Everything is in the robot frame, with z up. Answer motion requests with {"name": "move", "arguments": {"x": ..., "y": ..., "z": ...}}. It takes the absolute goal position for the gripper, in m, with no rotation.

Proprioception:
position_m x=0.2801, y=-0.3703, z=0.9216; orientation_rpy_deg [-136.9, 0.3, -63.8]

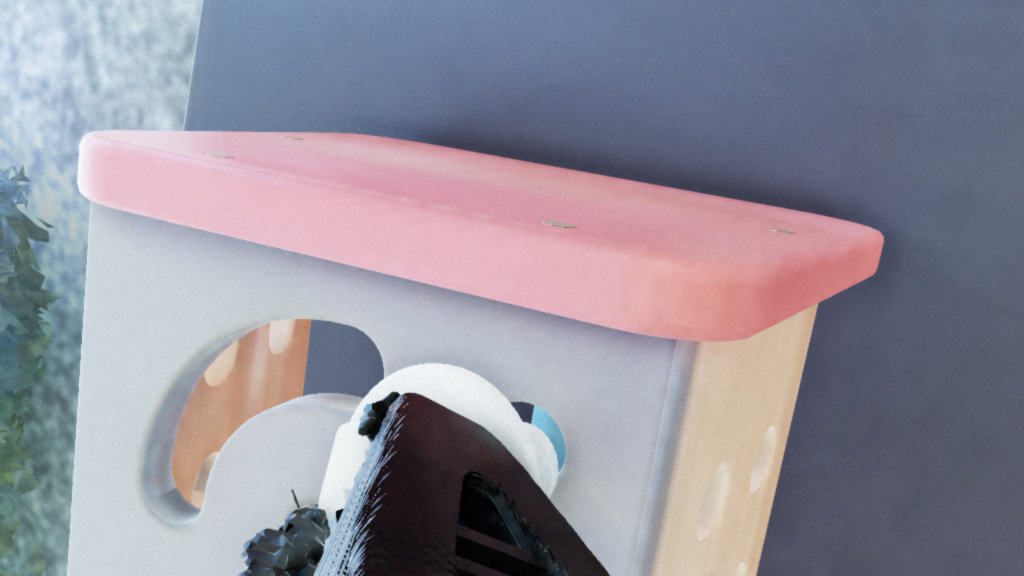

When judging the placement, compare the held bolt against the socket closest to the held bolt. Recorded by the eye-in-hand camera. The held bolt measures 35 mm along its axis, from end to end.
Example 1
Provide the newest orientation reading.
[-136.9, 0.3, -63.8]

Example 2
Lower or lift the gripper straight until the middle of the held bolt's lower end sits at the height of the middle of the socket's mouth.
{"name": "move", "arguments": {"x": 0.2801, "y": -0.3703, "z": 0.9158}}

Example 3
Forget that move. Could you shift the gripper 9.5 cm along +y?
{"name": "move", "arguments": {"x": 0.2801, "y": -0.2753, "z": 0.9216}}
